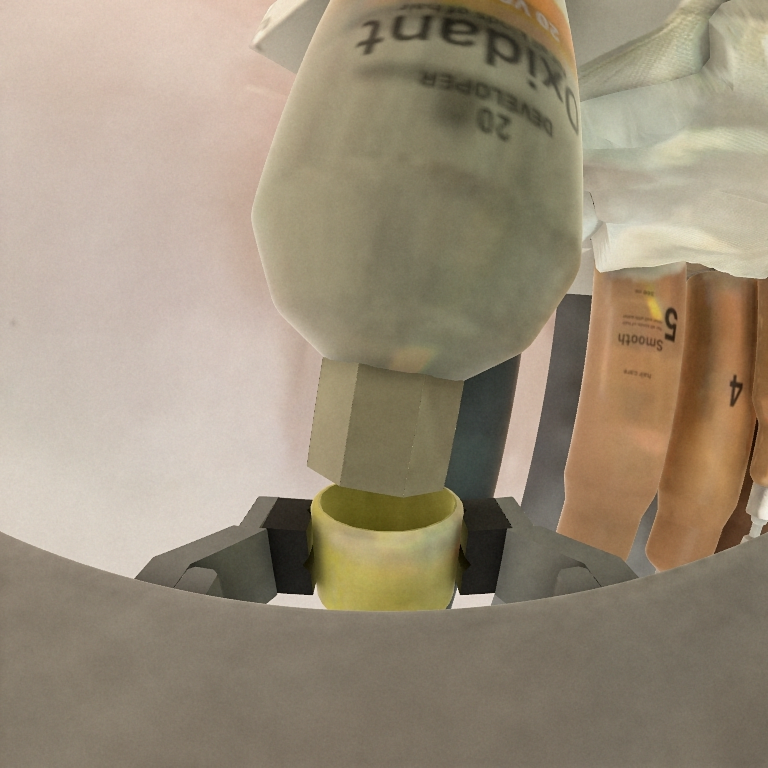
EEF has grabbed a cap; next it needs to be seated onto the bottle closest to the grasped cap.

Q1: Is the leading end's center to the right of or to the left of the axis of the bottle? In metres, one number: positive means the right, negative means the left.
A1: 0.0032
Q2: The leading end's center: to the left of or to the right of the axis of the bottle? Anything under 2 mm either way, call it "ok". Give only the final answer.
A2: Right
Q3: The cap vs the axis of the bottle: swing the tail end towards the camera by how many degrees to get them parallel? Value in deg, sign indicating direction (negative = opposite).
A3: 4.4
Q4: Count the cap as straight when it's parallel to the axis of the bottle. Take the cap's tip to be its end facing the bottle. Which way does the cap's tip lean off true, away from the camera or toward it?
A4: Toward
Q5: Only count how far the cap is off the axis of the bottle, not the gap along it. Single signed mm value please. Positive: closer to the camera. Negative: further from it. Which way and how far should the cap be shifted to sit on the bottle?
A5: 5.6
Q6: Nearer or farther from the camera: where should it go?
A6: nearer
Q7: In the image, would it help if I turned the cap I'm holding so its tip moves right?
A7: Yes
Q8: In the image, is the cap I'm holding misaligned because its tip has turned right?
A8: No
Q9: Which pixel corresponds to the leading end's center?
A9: [387, 499]
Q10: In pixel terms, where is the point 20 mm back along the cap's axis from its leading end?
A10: [385, 572]
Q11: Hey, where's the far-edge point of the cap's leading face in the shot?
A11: [390, 473]
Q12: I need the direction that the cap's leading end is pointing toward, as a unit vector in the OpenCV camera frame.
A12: [0.02, -0.99, -0.11]
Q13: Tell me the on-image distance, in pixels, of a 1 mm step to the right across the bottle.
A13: 4.9
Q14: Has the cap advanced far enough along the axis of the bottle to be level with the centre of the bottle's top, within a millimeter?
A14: No
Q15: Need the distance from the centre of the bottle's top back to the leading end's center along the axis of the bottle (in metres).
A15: 0.0075 m
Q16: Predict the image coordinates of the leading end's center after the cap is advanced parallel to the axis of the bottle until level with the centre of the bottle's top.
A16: [393, 467]
